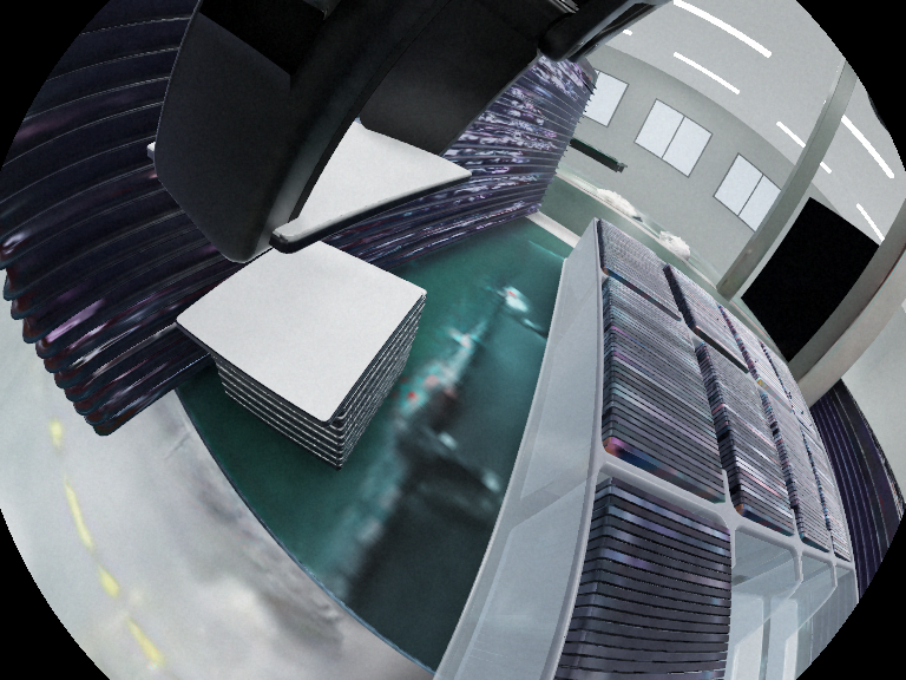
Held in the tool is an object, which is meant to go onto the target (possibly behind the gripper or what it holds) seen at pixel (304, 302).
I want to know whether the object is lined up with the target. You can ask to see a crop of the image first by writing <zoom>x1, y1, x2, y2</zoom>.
<zoom>70, 80, 580, 590</zoom>
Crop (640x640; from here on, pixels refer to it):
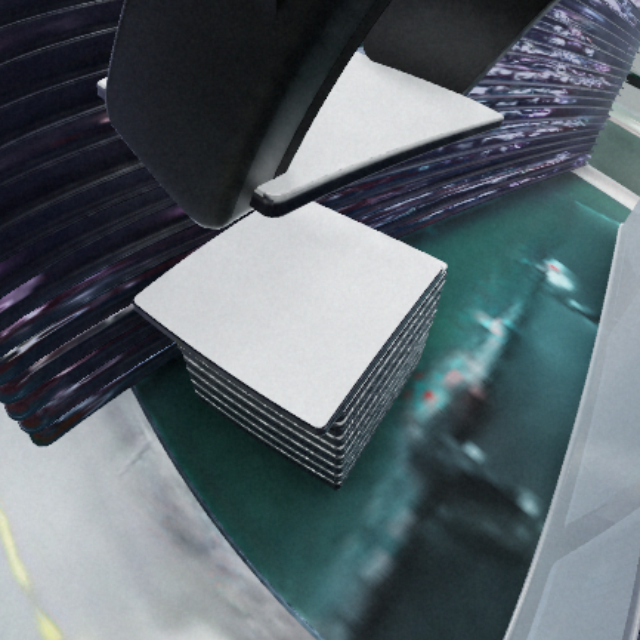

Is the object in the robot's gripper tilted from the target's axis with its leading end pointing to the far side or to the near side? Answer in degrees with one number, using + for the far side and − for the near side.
1.8

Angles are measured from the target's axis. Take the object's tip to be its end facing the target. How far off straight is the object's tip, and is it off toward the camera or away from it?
1.8°, away from the camera

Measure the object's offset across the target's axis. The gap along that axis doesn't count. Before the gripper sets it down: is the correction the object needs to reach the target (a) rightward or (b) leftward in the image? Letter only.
a

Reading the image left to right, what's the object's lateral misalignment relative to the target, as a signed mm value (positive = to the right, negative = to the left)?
-1.0 mm

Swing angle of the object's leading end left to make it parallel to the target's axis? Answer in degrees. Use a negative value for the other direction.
-1.6

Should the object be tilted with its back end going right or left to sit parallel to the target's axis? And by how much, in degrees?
left, 1.6 degrees

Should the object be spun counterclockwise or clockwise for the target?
Counterclockwise

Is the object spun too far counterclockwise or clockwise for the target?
Clockwise
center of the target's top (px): (293, 278)
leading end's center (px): (302, 95)
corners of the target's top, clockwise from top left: (127, 299), (285, 191), (446, 266), (322, 434)
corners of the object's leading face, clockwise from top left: (95, 95), (317, 48), (502, 127), (272, 224)
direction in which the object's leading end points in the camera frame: [-0.35, 0.65, 0.67]
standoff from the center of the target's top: 35.2 mm
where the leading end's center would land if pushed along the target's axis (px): (288, 277)
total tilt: 2.4 degrees
